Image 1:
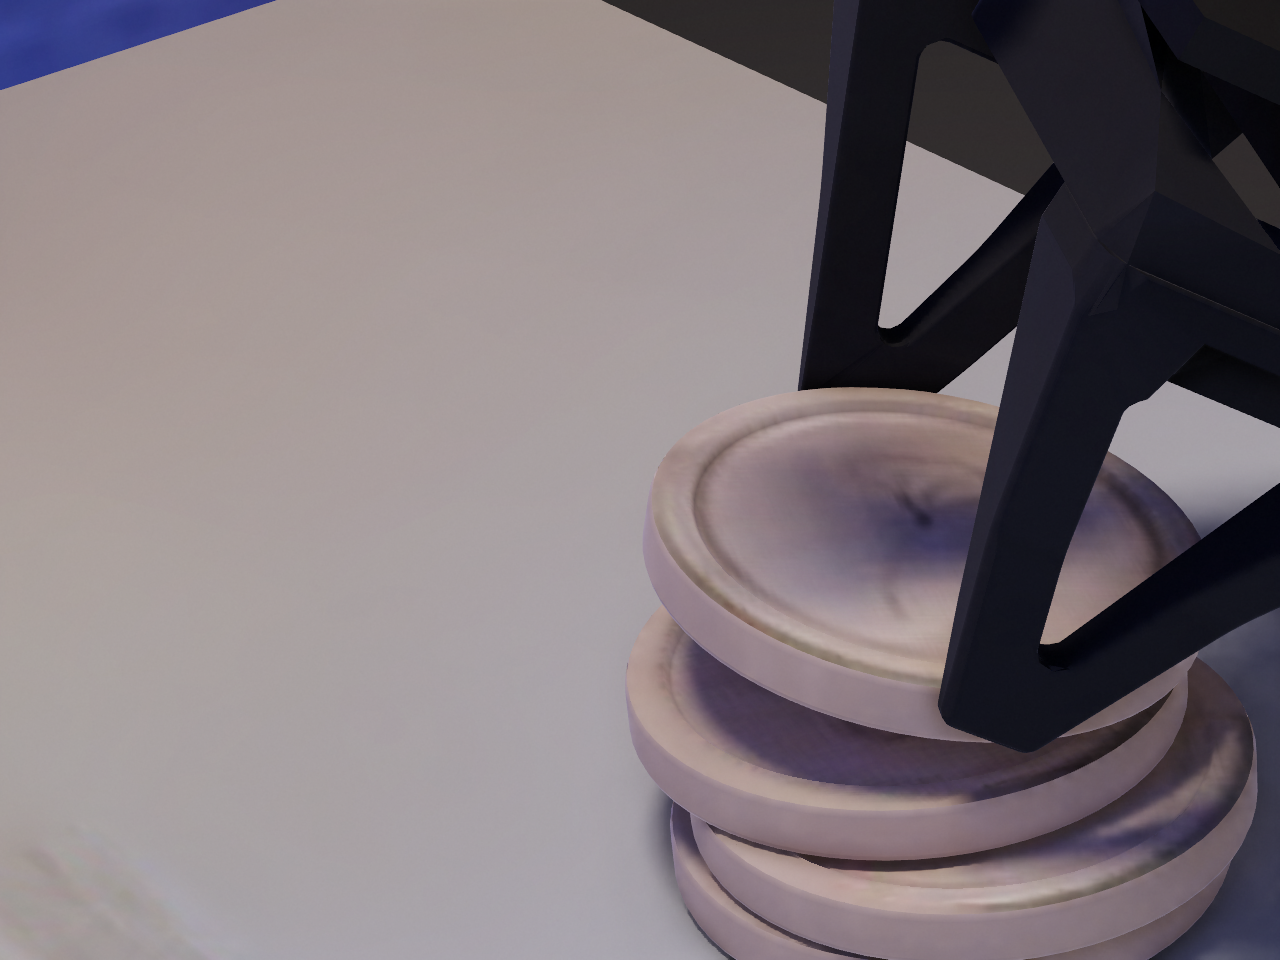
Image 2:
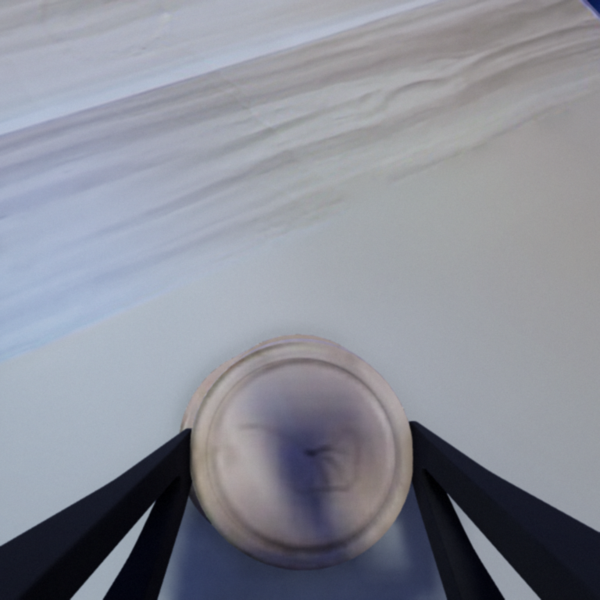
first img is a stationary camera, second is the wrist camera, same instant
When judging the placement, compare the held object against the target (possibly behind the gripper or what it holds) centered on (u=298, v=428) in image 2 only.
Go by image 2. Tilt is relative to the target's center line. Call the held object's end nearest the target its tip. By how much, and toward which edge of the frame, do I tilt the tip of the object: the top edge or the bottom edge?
12° toward the bottom edge
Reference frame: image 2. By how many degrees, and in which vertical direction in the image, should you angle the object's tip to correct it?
12° down
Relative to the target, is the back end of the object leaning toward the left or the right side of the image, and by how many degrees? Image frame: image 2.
Toward the left side, 4 degrees
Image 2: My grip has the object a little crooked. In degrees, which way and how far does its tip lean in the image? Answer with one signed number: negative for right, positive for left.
-4°
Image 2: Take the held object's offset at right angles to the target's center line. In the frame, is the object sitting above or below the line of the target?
Below
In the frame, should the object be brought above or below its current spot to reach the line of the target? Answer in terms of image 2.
Above
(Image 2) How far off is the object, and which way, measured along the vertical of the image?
3.5 mm toward the bottom
